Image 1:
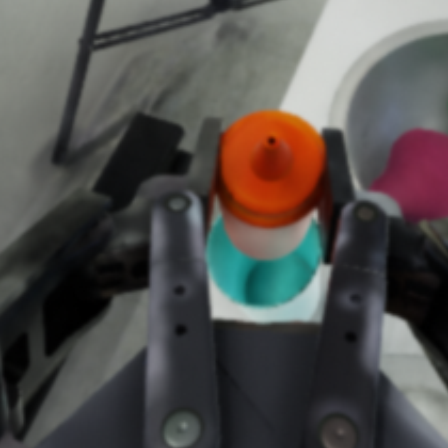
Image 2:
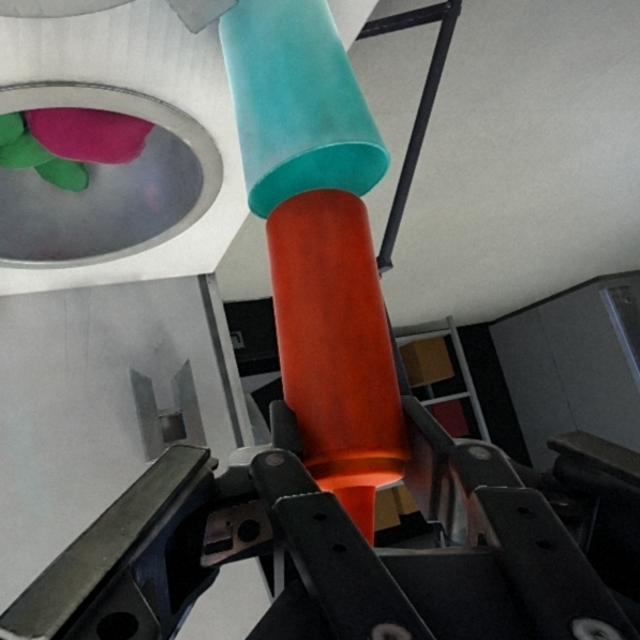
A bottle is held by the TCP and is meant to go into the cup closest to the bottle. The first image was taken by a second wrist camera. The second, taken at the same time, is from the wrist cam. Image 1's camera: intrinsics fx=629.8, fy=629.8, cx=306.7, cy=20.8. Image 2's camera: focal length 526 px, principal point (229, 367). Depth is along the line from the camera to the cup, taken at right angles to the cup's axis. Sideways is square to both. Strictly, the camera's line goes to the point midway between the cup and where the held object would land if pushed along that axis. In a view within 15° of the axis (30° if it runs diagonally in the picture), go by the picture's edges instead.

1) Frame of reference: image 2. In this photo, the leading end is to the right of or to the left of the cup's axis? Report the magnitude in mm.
left, 3.8 mm
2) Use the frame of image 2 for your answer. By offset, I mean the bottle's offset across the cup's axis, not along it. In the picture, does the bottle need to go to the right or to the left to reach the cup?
It needs to go to the right.
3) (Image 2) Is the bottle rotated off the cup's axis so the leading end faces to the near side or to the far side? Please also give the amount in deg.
far side, 12.8 degrees
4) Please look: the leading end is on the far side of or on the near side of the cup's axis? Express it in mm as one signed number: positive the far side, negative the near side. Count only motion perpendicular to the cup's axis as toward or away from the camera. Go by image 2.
9.9
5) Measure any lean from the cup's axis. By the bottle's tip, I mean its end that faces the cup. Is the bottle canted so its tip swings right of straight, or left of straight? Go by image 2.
Right
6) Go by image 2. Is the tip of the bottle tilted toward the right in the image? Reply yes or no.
yes
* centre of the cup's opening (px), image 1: (263, 246)
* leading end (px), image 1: (266, 215)
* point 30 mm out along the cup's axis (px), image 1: (253, 220)
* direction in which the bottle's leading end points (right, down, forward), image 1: [-0.07, 0.45, 0.89]
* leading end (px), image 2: (315, 219)
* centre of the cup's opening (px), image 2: (318, 186)
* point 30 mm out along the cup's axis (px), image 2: (341, 269)
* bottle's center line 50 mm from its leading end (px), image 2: (333, 350)
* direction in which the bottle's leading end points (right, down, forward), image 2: [-0.06, -0.93, 0.35]
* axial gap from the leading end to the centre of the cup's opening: 6.8 mm
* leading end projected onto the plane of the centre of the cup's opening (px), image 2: (310, 202)
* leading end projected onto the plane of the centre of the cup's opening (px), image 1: (268, 221)
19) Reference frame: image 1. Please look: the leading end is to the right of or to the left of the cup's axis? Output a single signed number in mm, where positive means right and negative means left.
5.4
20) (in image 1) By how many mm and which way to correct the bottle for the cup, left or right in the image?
5.4 mm left
